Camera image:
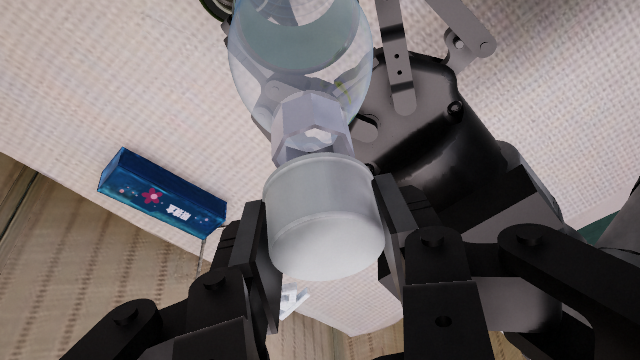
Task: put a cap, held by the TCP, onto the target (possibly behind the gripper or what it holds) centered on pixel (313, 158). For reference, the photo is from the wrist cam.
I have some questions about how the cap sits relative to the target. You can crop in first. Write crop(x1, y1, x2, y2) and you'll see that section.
crop(230, 90, 440, 300)
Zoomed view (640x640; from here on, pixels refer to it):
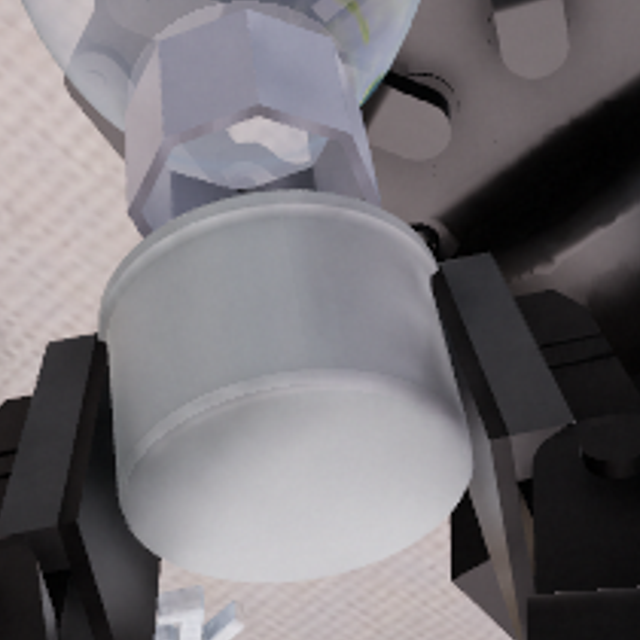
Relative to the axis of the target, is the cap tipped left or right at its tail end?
right
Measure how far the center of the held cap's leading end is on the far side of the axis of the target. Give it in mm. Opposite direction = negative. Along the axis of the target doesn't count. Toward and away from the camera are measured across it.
0.5
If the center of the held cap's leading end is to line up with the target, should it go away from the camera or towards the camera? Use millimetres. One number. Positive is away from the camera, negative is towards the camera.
-0.5
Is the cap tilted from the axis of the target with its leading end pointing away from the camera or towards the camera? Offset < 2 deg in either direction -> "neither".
towards
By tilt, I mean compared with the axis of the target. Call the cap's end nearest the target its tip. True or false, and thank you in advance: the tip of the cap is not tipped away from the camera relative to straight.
True
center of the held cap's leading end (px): (271, 312)
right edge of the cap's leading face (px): (441, 288)
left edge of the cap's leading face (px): (100, 336)
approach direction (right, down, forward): [-0.09, -0.68, 0.73]
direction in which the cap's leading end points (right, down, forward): [-0.12, -0.73, 0.67]
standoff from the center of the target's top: 15.2 mm
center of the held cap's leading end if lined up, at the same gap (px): (267, 309)
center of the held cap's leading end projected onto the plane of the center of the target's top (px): (259, 212)
